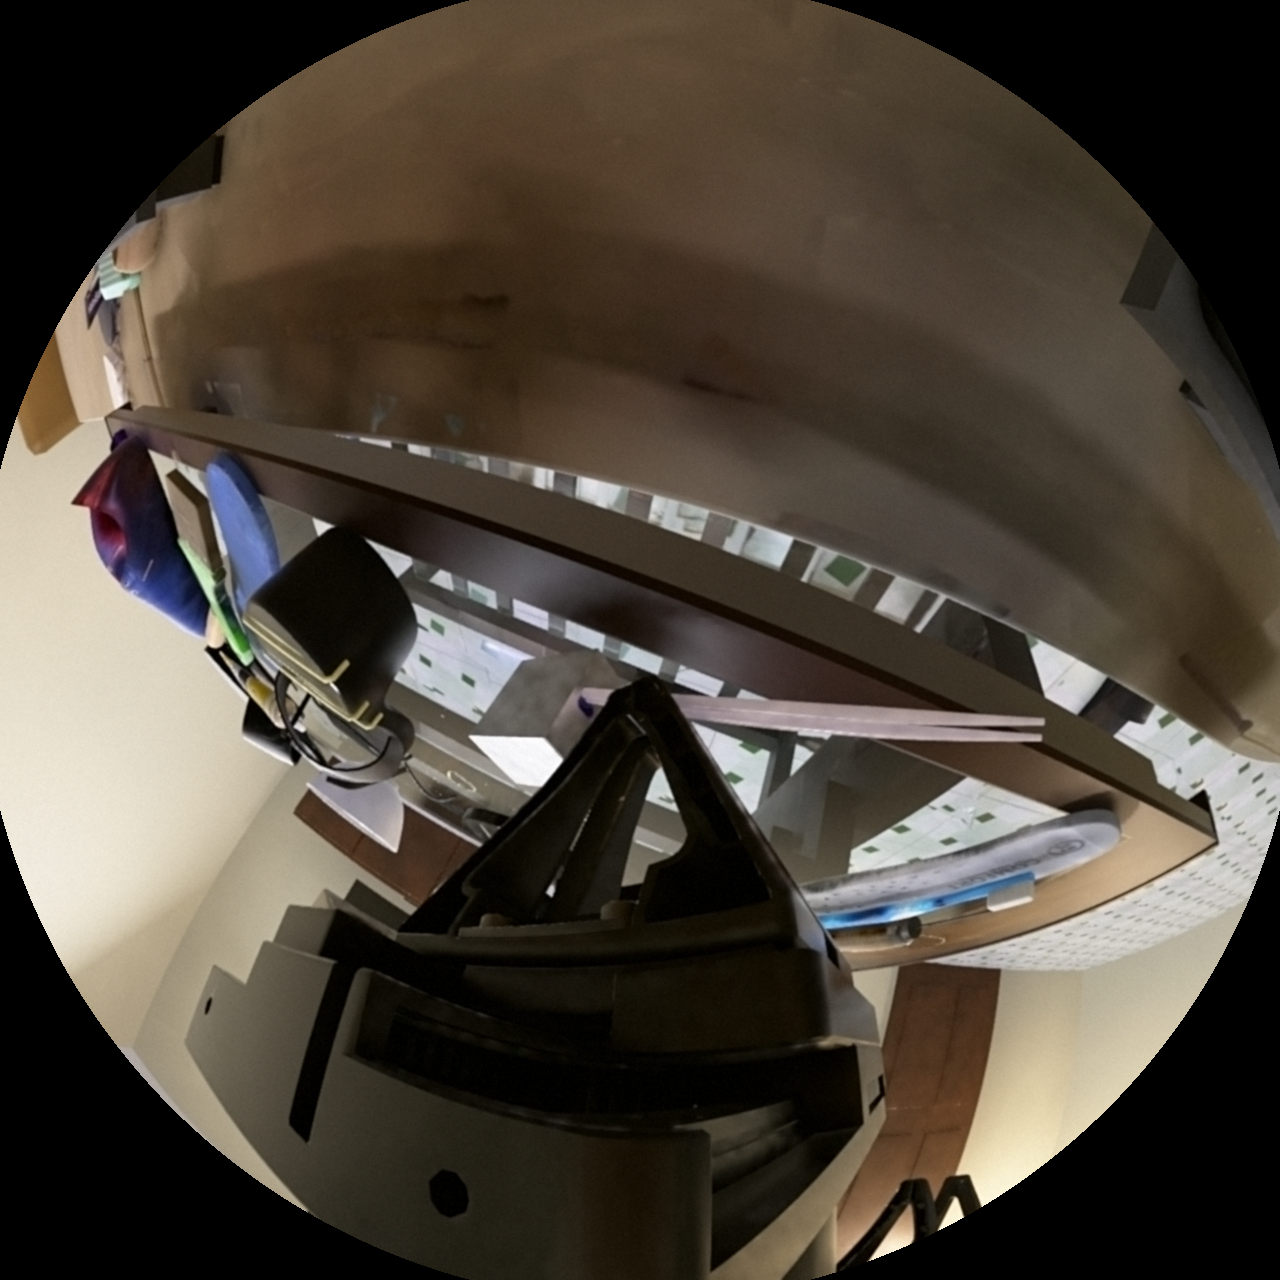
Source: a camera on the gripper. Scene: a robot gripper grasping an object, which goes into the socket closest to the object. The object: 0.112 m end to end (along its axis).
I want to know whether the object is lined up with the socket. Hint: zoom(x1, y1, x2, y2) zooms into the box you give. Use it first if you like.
zoom(540, 650, 640, 750)
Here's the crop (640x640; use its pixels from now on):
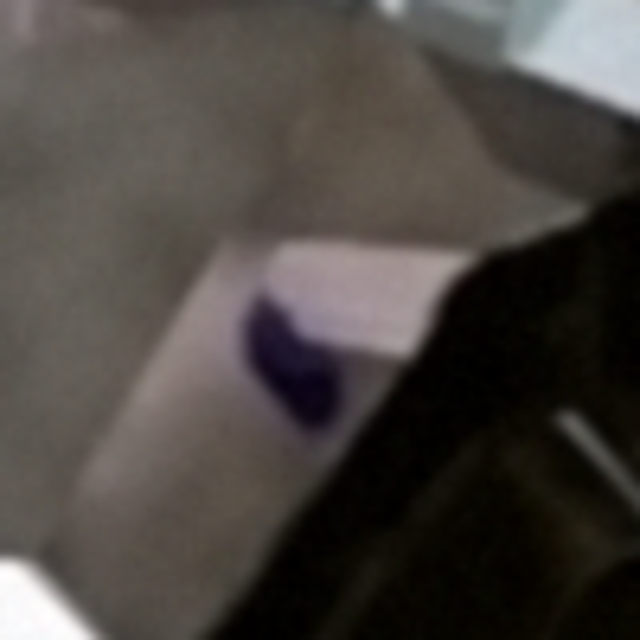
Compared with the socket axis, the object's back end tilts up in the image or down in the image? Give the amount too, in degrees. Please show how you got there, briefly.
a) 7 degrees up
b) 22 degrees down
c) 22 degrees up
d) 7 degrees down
Leading end at (304, 290)
10 mm back along its center line: (448, 307)
If it were straight, that would be at (476, 276)
The difference has a component of 28.9 px down in the image
At about 23.26 px/mm, that's 28.9 / 23.26 = 1.2 mm
Its back end leans asin(1.2 / 10) = 7° that way, so its leading end points up in the image
So: d
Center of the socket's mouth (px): (294, 366)
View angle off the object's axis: 38 degrees
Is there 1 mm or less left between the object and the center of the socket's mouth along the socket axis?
Yes
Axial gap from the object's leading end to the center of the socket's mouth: 0.8 mm
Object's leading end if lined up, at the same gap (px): (308, 365)
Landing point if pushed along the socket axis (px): (290, 291)
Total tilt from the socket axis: 13 degrees
